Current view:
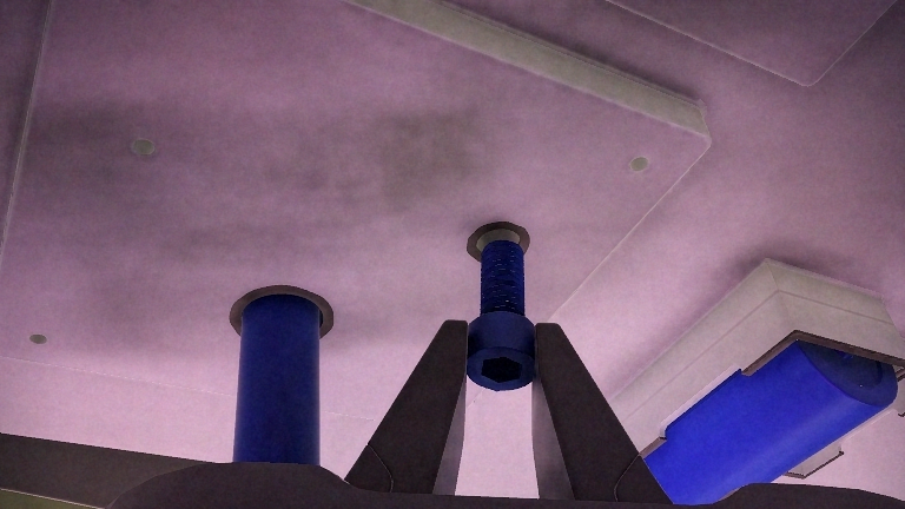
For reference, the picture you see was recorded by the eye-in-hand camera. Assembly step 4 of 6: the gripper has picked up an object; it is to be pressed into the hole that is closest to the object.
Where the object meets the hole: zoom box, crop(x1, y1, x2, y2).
crop(400, 200, 640, 440)
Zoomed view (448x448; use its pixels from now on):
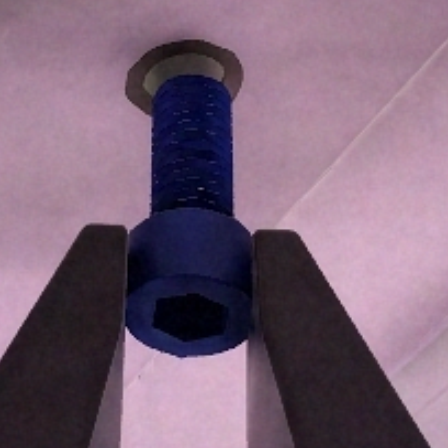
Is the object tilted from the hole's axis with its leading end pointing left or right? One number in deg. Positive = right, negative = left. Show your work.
Leading end at (192, 98)
20 mm back along its center line: (188, 247)
If it were straight, that would be at (220, 254)
The difference has a component of 30.6 px left
At about 10.4 px/mm, that's 30.6 / 10.4 = 2.9 mm
Its back end leans asin(2.9 / 20) = 8° that way, so its leading end points right
So: +8
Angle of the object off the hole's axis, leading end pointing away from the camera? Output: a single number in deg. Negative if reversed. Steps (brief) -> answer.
If it were straight, the object would be seen about 50° from end-on
It's seen about 45° from end-on
Its back end leans 50 - 45 = 5° toward the camera, so its leading end points away from the camera
So: +5
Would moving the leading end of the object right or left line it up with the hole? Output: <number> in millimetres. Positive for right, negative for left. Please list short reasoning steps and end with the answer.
Leading end at (192, 98), hole at (184, 81)
Gap along the axis ≈ 3.9 mm
Pushed straight in, it lands at (187, 70)
Its miss has a component of 4.7 px right
Scale that way ≈ 9.4 px/mm
Offset = 4.7 / 9.4 = 0.5 mm
So: -0.5
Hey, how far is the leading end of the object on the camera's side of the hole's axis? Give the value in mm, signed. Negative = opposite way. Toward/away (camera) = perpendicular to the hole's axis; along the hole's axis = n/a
+1.7
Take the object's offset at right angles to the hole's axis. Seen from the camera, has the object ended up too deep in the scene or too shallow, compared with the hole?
Too shallow
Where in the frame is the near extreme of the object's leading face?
(187, 69)
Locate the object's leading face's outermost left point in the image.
(152, 101)
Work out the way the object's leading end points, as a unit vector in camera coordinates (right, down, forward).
[0.06, -0.71, 0.70]
